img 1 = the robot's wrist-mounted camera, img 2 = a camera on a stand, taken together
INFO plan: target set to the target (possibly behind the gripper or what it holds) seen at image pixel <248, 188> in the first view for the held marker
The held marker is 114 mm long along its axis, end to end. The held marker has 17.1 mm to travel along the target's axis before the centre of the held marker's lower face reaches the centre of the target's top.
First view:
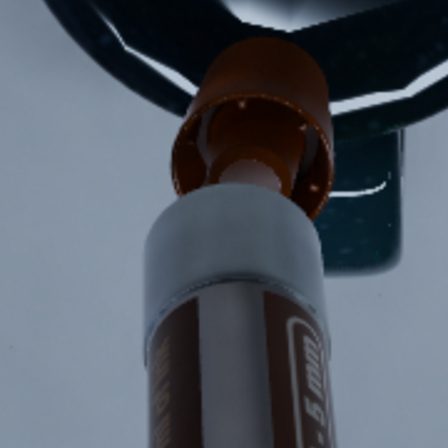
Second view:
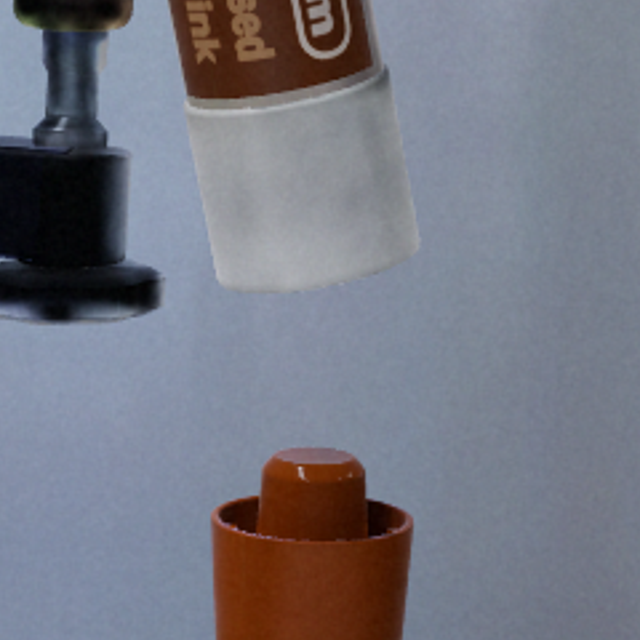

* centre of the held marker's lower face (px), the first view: (231, 255)
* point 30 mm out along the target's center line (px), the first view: (224, 311)
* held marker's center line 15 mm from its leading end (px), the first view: (236, 346)
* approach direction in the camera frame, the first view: [0.06, -0.46, 0.89]
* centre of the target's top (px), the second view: (314, 455)
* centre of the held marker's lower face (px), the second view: (319, 263)
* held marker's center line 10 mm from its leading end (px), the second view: (298, 153)
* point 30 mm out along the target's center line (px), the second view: (324, 116)
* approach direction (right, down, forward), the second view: [-0.03, 0.97, 0.22]
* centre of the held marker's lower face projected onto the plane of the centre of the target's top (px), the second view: (313, 454)
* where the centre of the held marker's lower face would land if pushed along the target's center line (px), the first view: (245, 189)
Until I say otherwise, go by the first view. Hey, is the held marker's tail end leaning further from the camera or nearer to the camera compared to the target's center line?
further
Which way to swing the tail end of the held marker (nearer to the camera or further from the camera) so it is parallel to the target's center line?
nearer
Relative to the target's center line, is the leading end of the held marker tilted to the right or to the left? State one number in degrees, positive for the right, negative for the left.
-8
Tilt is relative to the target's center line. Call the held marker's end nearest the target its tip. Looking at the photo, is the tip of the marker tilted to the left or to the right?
To the left.
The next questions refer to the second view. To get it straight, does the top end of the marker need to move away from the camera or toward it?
Away
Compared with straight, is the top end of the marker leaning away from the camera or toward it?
Toward
